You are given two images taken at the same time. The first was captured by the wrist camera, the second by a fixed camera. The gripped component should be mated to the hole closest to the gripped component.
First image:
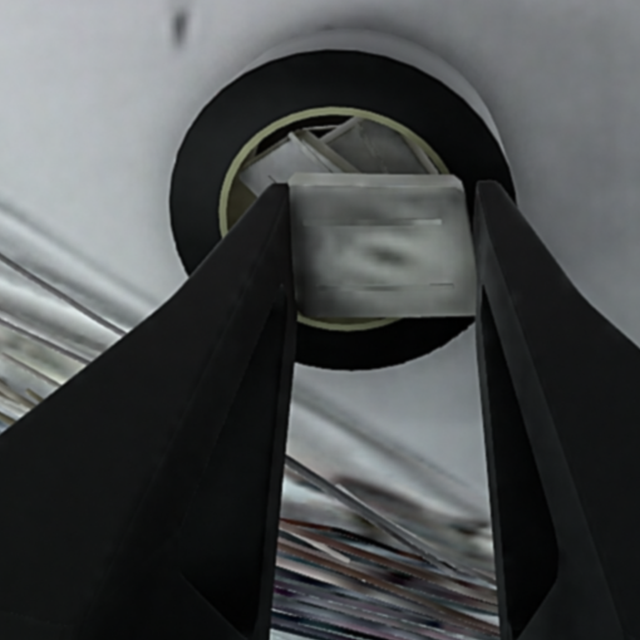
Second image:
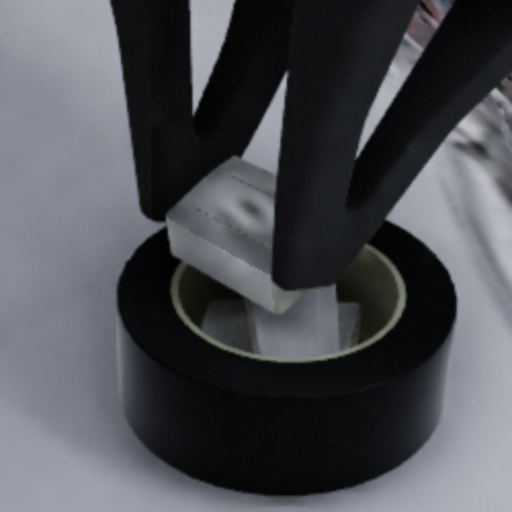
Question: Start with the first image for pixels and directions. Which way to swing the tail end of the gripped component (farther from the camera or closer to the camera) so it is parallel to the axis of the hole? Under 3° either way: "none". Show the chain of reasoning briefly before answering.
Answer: Leading end at [386, 236]
10 mm back along its center line: [383, 256]
If it were straight, that would be at [382, 265]
The difference has a component of 8.9 px closer to the camera
At about 6.26 px/mm, that's 8.9 / 6.26 = 1.4 mm
Its tail end leans asin(1.4 / 10) = 8° that way, so its leading end points farther from the camera
So: Farther
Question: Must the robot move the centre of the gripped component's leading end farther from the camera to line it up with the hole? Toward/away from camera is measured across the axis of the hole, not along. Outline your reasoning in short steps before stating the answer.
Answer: The first image: leading end at [386, 236], hole at [339, 226]
The second image: leading end at [256, 250], hole at [289, 287]
Let g be the gap along the axis, d the offset away from the first image's camera, and s the offset to the right in the first image
s ≈ 7.5 mm
In the first image it looks -0.4 mm out along the axis: 0.42 g + 0.9 d - 0.07 s = -0.4
In the second image it looks 6.0 mm out along the axis: 0.81 g + 0.37 d + 0.47 s = 6.0
Solving: g = 3.8 mm, d = -1.6 mm
So: Yes
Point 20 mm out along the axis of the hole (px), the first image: [323, 286]
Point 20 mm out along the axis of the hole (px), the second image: [294, 188]
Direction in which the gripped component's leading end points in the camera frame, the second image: [-0.01, 0.78, 0.63]
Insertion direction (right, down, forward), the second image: [-0.11, 0.84, 0.54]
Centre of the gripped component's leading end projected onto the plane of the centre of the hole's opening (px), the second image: [255, 269]
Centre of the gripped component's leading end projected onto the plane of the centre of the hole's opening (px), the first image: [387, 225]
